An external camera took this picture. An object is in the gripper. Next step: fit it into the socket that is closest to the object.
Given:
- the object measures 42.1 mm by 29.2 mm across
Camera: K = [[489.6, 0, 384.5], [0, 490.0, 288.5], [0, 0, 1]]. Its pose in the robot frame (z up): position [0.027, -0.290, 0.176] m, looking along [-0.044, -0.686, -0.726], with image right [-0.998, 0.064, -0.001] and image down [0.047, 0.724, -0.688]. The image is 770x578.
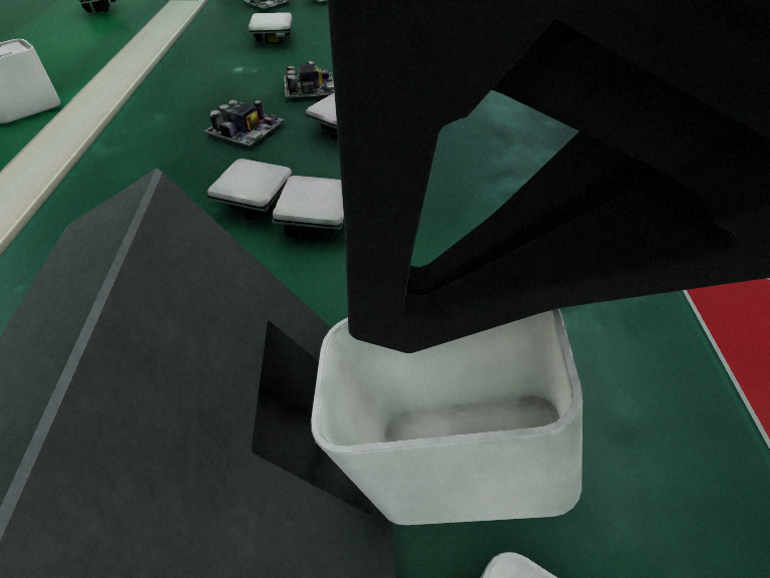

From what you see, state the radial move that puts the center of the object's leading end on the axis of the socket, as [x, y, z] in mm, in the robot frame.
[-0.2, -4.6, -0.3]
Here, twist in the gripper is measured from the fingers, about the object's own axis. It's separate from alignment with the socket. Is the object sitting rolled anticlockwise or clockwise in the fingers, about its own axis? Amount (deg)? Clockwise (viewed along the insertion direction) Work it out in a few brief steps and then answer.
Across its leading end, its midline runs from (347, 484) to (355, 382)
Square in the fingers, that would run from (348, 484) to (355, 381)
So it's rolled about 0°
=> 0°
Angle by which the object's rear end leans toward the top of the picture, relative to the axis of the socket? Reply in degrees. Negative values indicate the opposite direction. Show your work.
Leading end at (352, 429)
30 mm back along its center line: (491, 414)
If it were straight, that would be at (480, 385)
The difference has a component of 32.1 px toward the bottom of the picture
At about 5.2 px/mm, that's 32.1 / 5.2 = 6.2 mm
Its rear end leans asin(6.2 / 30) = 12° that way, so its leading end points toward the top of the picture
=> -12
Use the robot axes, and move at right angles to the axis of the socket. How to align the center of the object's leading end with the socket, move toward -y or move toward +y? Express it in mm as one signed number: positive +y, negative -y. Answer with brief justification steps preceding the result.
Move toward the bottom of the picture ≈ -3.7 mm, along [-0.27, 0.84, -0.47]
Move further from the camera ≈ 2.8 mm, along [-0.42, -0.54, -0.73]
y: -3.7 × 0.84 + 2.8 × -0.54 = -4.6 mm
=> -4.6
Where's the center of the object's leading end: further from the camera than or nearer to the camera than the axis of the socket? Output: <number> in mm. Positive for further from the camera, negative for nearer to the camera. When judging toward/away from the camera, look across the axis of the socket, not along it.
-2.8
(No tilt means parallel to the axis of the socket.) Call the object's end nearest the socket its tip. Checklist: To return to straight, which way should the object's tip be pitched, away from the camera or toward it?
The tip should be pitched 8° away from the camera.
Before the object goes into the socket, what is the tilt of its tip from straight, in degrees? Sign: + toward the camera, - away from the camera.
+8°
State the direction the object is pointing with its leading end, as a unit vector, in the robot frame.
[0.95, -0.10, -0.28]
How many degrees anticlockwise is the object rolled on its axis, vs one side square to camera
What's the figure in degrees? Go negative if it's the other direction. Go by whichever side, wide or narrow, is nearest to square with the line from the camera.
-27
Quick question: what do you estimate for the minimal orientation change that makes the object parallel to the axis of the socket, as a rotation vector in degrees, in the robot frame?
[3, 13, 5]
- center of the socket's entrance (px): (323, 421)
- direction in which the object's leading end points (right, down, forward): [-0.96, 0.17, 0.23]
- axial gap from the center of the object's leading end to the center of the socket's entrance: 7.9 mm
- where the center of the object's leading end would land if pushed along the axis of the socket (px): (321, 440)
